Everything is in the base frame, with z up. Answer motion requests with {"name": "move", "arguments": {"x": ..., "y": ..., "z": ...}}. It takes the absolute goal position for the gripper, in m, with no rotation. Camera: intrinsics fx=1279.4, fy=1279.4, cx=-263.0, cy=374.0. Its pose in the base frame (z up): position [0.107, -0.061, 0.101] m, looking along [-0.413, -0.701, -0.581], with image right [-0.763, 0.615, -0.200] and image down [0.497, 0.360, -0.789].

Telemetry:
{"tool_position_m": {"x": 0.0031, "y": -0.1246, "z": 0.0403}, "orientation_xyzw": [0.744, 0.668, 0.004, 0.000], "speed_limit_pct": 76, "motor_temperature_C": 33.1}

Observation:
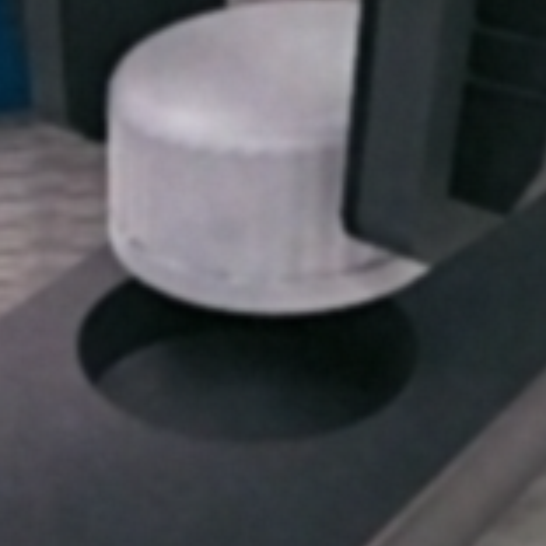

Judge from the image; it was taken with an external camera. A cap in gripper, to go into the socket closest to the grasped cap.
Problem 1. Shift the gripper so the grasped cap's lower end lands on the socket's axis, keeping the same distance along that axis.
{"name": "move", "arguments": {"x": 0.0103, "y": -0.1232, "z": 0.0403}}
